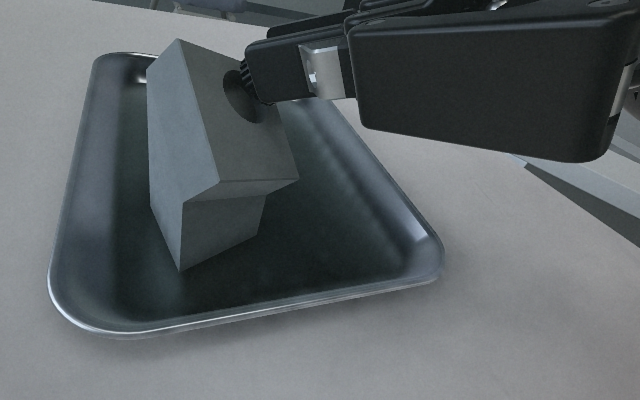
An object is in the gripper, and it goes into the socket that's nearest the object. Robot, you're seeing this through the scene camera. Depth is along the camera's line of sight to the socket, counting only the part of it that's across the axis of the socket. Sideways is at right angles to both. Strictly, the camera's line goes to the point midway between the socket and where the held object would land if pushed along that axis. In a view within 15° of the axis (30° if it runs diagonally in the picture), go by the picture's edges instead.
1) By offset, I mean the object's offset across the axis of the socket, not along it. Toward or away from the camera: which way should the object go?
Toward the camera
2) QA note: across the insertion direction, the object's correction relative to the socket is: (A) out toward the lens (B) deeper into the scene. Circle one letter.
A
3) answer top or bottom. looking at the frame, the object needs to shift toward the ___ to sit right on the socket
bottom
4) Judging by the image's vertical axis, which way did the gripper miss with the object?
Up
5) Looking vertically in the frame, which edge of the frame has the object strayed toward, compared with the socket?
The top edge
